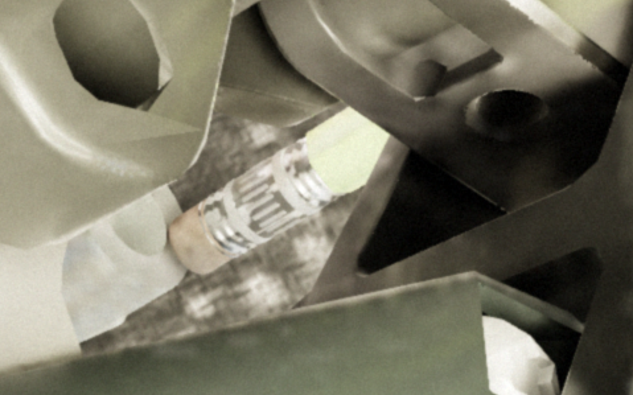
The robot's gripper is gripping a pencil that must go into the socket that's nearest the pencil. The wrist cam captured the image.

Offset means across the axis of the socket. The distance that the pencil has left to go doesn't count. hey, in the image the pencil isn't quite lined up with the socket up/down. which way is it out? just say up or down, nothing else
down

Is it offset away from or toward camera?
Away
